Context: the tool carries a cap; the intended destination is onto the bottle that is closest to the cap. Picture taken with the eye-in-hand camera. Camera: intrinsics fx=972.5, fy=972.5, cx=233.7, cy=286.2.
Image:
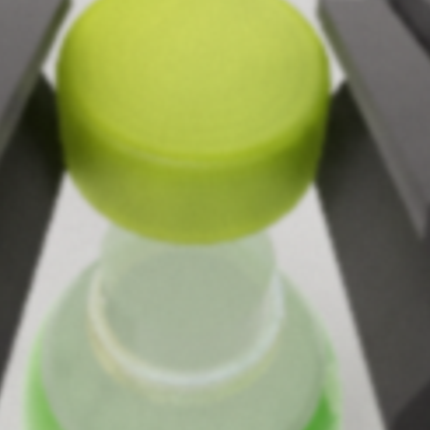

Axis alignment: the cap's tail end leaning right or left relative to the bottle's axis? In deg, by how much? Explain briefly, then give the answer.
Lower end at (192, 138)
10 mm back along its center line: (194, 78)
If it were straight, that would be at (194, 78)
The difference has a component of 0.0 px left
At about 9.17 px/mm, that's 0.0 / 9.17 = 0.0 mm
Its tail end leans asin(0.0 / 10) = 0° that way
Final answer: 0 degrees

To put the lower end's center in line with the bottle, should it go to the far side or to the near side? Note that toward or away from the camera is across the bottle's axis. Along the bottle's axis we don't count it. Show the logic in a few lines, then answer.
Lower end at (192, 138), bottle at (187, 257)
Gap along the axis ≈ 30.0 mm
Pushed straight on, it lands at (188, 273)
Its miss has a component of 16.8 px to the near side
Scale that way ≈ 5.81 px/mm
Offset = 16.8 / 5.81 = 2.9 mm
Final answer: Far side

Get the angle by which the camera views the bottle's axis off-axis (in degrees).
33

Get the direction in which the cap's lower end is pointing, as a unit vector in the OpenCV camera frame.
[-0.06, 0.52, 0.85]
